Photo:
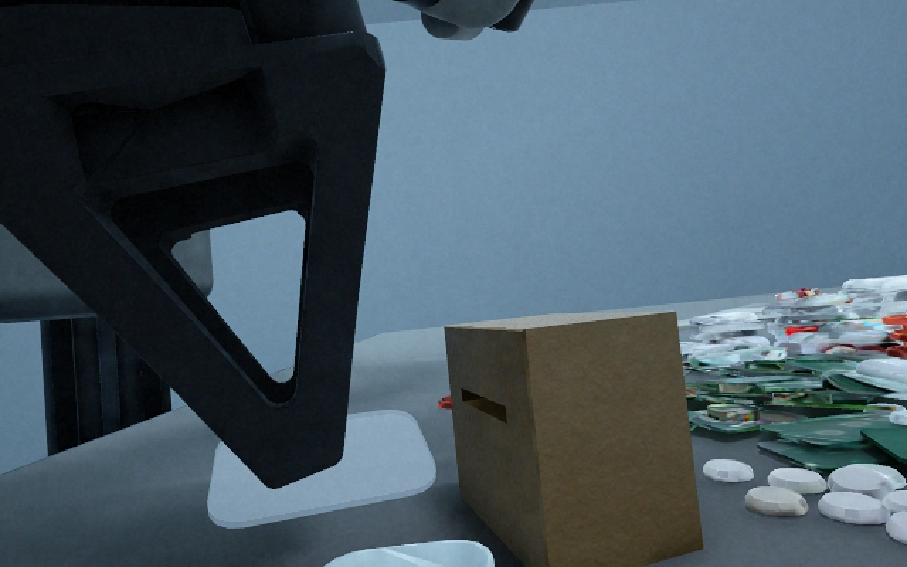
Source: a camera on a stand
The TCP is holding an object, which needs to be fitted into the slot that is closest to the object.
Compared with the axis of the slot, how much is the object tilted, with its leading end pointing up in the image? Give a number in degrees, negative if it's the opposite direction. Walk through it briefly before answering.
Leading end at x=425, y=443
30 mm back along its center line: x=295, y=464
If it were straight, that would be at x=295, y=466
The difference has a component of 2.5 px up in the image
At about 4.68 px/mm, that's 2.5 / 4.68 = 0.5 mm
Its back end leans asin(0.5 / 30) = 1° that way, so its leading end points down in the image
Answer: -1
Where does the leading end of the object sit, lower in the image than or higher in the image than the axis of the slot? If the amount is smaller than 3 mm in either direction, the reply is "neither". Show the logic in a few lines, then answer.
Leading end at x=425, y=443, slot at x=481, y=403
Gap along the axis ≈ 16.9 mm
Pushed straight in, it lands at x=490, y=431
Its miss has a component of 29.0 px down in the image
Scale that way ≈ 4.04 px/mm
Offset = 29.0 / 4.04 = 7.2 mm
Answer: Lower
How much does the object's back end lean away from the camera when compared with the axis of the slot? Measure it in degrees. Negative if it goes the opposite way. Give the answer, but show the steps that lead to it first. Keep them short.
If it were straight, the object would be seen about 78° from end-on
It's seen about 77° from end-on
Its back end leans 78 - 77 = 1° toward the camera, so its leading end points away from the camera
Answer: -1
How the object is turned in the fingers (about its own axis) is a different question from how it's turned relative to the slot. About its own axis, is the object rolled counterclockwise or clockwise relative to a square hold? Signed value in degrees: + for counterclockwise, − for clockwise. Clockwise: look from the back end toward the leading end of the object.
-22
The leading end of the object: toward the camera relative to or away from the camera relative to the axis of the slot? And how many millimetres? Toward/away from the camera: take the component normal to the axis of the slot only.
3.1 mm toward
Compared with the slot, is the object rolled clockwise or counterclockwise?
Clockwise
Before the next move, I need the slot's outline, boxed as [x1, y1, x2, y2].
[461, 387, 507, 423]
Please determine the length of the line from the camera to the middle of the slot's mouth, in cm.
13.7 cm
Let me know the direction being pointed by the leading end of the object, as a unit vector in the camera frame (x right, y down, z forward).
[0.95, -0.06, 0.31]
